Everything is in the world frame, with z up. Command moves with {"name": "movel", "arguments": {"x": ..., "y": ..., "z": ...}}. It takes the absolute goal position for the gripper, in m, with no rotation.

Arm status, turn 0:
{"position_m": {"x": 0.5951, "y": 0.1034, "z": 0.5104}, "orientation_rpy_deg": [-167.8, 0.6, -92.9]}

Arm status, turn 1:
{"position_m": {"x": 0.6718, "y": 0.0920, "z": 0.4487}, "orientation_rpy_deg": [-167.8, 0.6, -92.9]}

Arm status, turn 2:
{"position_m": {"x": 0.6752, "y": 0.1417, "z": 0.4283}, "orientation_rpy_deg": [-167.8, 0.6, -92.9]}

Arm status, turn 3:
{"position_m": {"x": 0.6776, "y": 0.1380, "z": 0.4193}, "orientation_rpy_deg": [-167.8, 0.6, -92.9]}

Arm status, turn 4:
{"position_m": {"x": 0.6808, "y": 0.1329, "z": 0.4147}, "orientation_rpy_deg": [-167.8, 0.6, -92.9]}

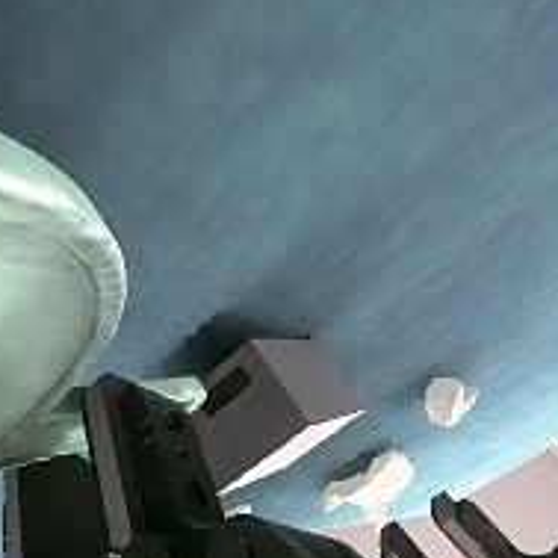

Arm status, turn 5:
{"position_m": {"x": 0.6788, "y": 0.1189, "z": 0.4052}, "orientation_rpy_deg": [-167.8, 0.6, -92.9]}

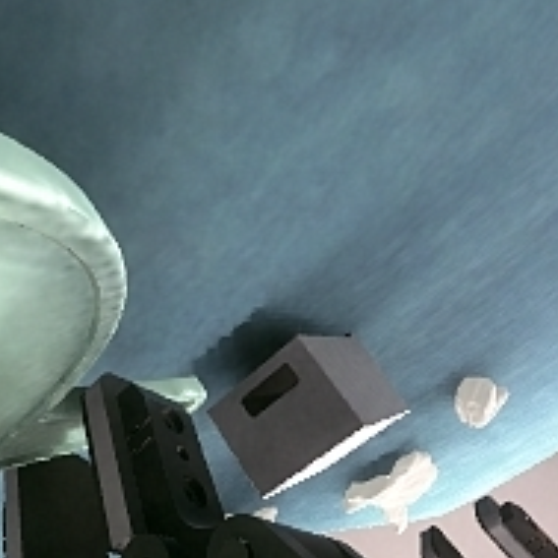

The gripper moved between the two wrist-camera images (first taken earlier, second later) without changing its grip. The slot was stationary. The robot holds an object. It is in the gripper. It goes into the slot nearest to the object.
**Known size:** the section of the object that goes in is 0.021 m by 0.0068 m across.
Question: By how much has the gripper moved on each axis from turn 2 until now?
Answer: {"x": 0.0036, "y": -0.0228, "z": -0.0231}
